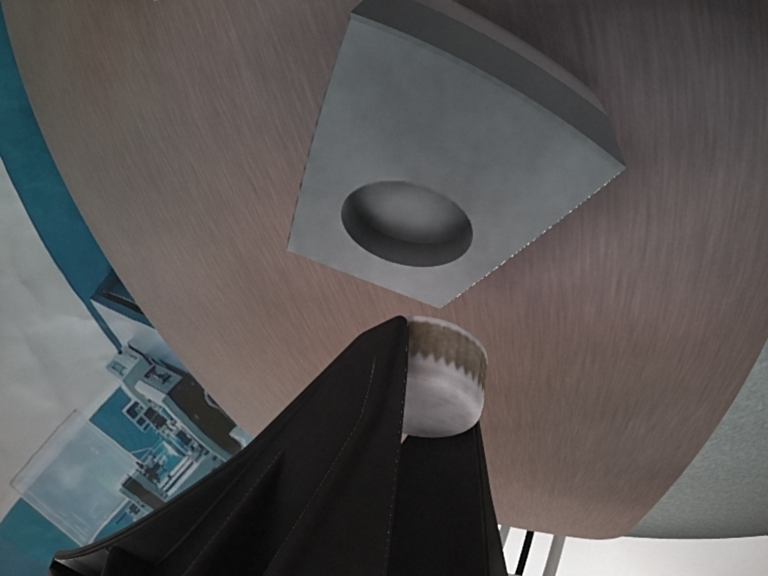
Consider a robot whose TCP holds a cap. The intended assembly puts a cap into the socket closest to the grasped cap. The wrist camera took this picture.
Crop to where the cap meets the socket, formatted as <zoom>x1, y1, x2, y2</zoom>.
<zoom>200, 90, 620, 510</zoom>
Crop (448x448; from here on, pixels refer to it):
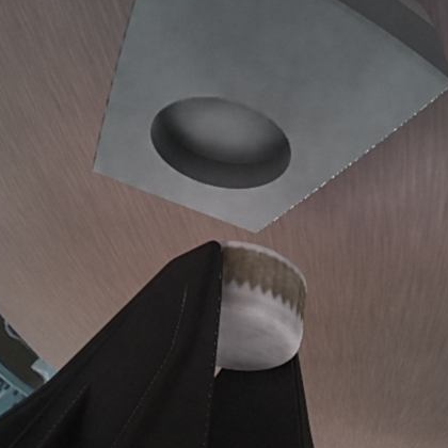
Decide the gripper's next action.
Swing the cap's back end 17.6° away from the viewer, pivoting on its leading end. Shift the cap 11.9 mm to the left and 7.2 mm toward the viewer. Then push it straight in.
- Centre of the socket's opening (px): (219, 148)
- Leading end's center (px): (240, 285)
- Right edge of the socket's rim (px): (289, 164)
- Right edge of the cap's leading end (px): (303, 299)
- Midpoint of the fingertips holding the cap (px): (237, 297)
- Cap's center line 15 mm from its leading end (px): (228, 342)
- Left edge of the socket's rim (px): (150, 135)
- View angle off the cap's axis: 54.2°
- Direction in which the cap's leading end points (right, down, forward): [0.23, -0.67, 0.70]
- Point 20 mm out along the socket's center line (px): (201, 218)
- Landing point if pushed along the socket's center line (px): (261, 174)
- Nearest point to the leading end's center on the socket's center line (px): (190, 263)
